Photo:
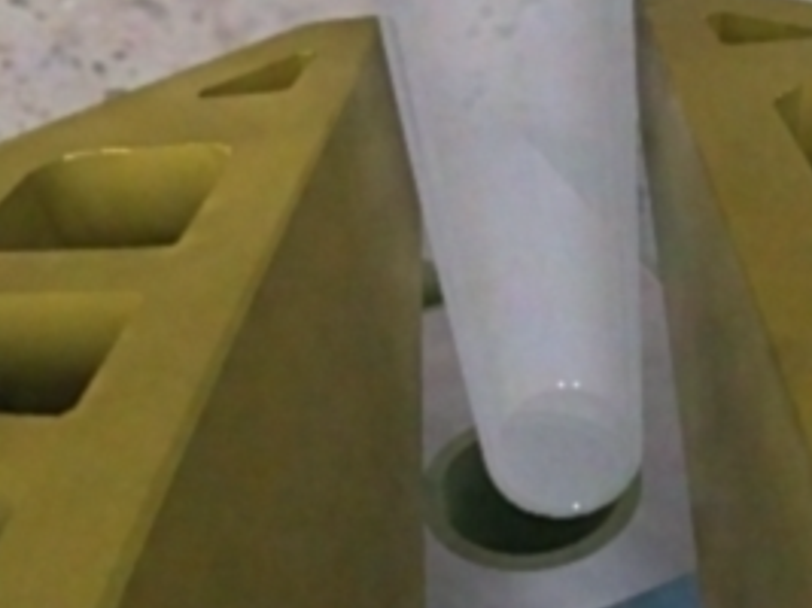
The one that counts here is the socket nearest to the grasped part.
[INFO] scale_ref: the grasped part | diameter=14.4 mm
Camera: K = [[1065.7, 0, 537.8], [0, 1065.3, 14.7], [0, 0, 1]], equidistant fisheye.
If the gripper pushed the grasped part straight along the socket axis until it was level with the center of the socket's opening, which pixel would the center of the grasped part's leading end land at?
(567, 483)
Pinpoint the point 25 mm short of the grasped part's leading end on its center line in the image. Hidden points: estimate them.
(541, 285)
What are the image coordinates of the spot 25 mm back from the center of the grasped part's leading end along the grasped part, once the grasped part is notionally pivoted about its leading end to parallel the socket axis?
(539, 226)
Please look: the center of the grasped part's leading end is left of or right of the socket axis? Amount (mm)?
3.6 mm right
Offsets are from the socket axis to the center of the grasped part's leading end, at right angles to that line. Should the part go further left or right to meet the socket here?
left
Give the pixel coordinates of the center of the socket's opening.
(529, 486)
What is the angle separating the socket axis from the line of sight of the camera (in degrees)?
43
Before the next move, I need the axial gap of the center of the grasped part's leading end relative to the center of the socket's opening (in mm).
5.0
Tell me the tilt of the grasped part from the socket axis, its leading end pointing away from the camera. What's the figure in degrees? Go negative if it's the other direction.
15
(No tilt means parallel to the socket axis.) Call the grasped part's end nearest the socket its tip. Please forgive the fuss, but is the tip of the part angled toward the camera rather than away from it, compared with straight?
No
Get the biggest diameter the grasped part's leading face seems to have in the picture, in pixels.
157
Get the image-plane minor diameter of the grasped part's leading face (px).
133
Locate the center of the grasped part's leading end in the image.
(563, 448)
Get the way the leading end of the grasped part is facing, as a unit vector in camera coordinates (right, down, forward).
[0.08, 0.79, 0.61]
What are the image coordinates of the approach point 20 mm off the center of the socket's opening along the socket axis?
(507, 327)
